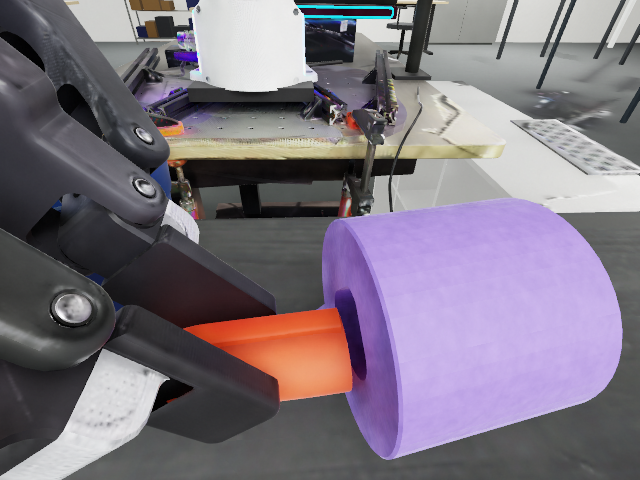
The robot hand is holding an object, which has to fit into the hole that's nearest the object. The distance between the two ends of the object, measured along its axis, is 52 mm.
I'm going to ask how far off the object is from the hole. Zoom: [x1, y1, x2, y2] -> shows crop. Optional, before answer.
[160, 210, 400, 450]
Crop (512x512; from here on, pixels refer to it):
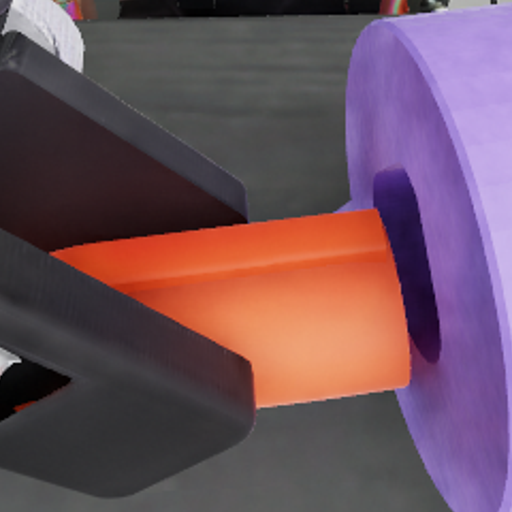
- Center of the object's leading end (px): [390, 287]
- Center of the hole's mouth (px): [402, 255]
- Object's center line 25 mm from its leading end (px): [181, 315]
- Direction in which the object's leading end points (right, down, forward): [0.99, -0.10, 0.11]
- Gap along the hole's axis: 2 mm
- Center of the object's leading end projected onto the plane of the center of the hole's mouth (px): [402, 284]
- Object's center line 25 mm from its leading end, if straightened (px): [180, 331]
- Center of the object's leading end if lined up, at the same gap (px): [390, 257]

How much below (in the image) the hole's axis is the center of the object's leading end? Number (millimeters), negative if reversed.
3

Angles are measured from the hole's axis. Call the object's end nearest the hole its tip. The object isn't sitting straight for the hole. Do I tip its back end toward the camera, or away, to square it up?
Toward

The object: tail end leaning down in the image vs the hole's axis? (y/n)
No

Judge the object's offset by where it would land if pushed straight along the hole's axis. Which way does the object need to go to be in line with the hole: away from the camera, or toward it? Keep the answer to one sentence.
It needs to go toward the camera.

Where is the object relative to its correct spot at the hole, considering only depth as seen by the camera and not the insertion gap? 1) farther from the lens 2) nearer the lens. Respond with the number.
1
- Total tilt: 6°
